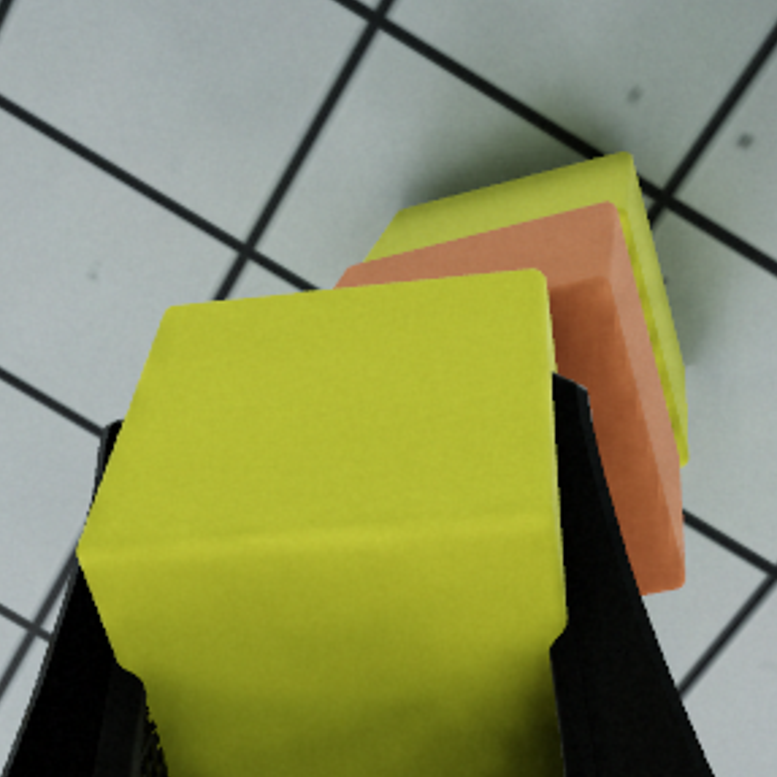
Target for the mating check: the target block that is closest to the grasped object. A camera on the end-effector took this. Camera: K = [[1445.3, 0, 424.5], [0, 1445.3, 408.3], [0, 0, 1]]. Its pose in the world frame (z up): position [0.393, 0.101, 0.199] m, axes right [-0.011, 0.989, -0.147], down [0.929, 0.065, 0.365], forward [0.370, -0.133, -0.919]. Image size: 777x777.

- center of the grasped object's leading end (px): (382, 438)
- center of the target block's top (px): (485, 475)
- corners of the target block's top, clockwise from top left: (278, 354), (607, 276), (689, 593), (378, 650)
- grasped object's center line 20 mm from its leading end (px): (364, 580)
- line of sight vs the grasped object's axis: 37°
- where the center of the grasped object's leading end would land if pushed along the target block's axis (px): (393, 413)
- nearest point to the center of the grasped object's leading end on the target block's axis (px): (478, 503)
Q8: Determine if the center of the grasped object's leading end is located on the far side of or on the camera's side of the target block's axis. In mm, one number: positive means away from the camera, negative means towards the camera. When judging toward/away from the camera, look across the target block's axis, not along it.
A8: -3
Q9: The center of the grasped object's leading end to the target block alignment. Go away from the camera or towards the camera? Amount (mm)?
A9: 3 mm away
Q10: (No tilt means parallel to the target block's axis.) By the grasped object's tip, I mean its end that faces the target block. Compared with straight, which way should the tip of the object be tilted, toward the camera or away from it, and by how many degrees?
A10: Away from the camera, 12°
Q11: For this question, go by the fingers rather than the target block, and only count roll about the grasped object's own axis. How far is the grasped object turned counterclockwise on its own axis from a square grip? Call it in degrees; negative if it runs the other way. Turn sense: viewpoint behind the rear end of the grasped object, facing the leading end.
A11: -1
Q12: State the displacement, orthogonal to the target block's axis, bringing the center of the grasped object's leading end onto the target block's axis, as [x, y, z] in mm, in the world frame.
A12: [6.1, 9.5, 0.0]
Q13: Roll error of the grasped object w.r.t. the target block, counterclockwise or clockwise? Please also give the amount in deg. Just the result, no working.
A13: 10° clockwise
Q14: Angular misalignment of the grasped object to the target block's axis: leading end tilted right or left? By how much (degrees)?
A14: 9° left
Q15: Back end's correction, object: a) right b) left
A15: b
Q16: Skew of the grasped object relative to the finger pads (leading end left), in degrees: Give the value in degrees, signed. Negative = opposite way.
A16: 0
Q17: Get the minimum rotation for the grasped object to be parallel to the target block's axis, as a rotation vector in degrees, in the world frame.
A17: [6, -14, 0]
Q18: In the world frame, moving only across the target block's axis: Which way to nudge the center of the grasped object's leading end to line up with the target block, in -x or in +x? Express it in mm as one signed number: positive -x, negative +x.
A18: -6
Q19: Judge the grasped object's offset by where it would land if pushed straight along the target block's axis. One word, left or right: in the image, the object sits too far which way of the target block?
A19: left
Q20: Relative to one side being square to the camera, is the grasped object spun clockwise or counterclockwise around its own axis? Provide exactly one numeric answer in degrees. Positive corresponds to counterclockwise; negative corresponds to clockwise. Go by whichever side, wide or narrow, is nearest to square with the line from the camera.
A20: +15
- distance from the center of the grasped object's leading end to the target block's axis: 11 mm
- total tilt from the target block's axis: 15°
